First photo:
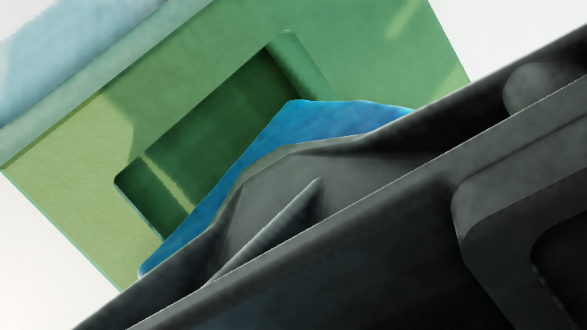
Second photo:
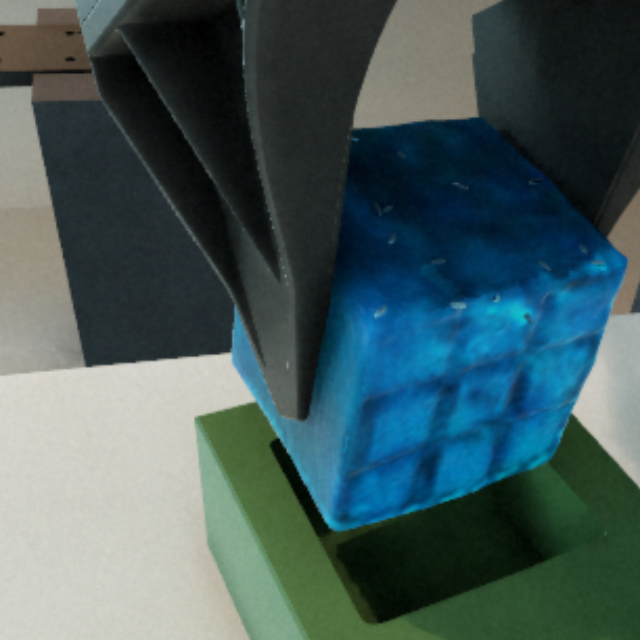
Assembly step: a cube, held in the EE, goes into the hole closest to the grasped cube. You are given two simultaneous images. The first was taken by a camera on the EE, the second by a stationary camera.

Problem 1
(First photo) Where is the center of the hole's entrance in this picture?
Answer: (271, 190)
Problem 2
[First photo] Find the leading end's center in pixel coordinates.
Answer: (289, 258)
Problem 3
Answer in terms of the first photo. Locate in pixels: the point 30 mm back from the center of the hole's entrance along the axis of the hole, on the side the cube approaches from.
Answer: (319, 219)
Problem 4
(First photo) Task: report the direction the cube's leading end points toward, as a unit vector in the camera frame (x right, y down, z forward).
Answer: [-0.47, -0.09, 0.88]
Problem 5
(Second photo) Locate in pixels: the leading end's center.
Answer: (391, 411)
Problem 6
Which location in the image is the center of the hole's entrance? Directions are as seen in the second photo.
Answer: (433, 488)
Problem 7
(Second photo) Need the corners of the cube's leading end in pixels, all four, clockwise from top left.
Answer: (228, 360), (436, 310), (556, 462), (333, 542)
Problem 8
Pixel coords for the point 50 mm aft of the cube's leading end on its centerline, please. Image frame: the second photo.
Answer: (431, 243)
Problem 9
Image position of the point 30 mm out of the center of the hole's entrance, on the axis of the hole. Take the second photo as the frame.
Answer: (446, 399)
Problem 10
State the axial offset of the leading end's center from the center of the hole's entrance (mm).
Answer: 20.4 mm
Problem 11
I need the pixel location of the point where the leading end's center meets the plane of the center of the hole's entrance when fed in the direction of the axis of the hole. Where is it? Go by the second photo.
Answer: (386, 470)
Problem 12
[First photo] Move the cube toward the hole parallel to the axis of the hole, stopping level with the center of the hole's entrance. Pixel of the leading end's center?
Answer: (260, 234)
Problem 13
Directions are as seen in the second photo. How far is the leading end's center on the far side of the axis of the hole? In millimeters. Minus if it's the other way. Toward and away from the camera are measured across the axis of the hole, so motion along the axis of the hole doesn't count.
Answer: 4.5
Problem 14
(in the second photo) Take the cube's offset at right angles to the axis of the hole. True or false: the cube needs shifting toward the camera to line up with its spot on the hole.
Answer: True
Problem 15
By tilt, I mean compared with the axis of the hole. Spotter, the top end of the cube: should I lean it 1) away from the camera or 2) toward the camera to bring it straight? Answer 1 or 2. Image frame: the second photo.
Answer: 1
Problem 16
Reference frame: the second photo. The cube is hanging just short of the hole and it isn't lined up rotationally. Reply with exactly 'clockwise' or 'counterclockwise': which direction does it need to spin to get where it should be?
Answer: clockwise
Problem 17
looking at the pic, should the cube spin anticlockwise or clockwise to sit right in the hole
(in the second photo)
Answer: clockwise
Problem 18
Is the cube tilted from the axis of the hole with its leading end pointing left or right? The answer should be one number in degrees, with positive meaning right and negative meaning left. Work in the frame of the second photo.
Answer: -6
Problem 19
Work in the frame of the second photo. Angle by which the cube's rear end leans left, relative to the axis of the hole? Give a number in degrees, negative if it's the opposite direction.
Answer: -6
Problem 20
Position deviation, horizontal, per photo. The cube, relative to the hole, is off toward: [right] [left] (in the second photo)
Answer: Left
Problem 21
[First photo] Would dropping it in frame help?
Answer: No
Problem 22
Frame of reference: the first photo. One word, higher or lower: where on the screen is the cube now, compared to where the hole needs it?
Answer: lower
